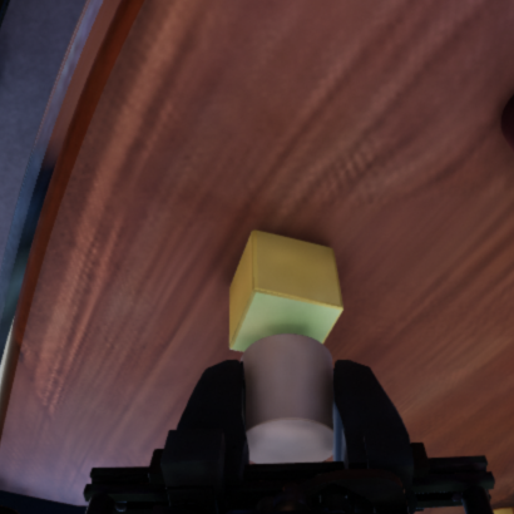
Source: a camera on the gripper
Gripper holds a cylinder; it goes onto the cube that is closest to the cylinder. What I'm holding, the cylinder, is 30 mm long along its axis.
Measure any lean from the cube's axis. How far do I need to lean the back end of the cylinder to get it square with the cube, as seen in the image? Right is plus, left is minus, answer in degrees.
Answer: 2°
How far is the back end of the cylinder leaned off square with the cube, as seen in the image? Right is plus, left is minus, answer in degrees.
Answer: -2°
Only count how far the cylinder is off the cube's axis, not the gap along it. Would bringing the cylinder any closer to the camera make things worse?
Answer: No
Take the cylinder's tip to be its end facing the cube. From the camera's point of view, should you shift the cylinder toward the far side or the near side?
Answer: The near side
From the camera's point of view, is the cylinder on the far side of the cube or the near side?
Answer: The far side
